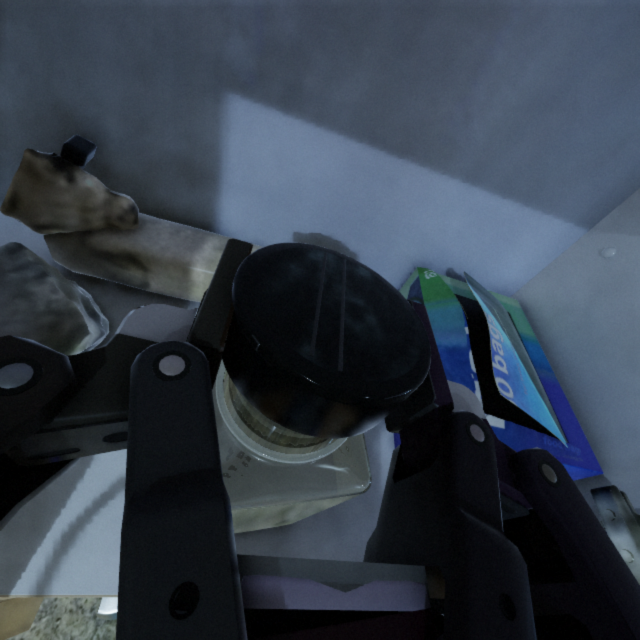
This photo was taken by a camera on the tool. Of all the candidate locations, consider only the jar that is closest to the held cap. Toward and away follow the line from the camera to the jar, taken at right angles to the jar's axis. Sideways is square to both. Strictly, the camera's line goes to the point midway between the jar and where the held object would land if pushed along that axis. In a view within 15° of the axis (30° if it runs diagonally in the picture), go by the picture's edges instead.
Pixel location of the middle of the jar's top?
(305, 362)

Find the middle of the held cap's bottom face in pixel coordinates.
(313, 349)

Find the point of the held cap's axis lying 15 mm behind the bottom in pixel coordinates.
(335, 315)

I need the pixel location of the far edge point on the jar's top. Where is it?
(330, 317)

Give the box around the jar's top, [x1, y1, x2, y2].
[231, 307, 370, 435]

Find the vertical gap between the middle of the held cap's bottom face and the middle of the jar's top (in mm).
13.7 mm

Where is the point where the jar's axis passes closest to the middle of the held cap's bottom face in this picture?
(317, 340)

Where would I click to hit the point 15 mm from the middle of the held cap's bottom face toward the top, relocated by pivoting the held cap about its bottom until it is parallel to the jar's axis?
(331, 319)

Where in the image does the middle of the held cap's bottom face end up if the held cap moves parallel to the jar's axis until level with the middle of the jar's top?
(301, 371)

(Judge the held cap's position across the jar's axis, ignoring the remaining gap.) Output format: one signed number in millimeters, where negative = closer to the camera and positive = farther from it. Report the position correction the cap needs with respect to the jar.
3.7

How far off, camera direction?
3.7 mm too close to the camera.

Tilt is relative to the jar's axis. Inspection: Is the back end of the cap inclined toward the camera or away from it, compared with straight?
The back end is inclined 8.4° away from the camera.

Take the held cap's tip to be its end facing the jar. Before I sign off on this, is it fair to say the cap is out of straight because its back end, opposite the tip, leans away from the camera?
Yes
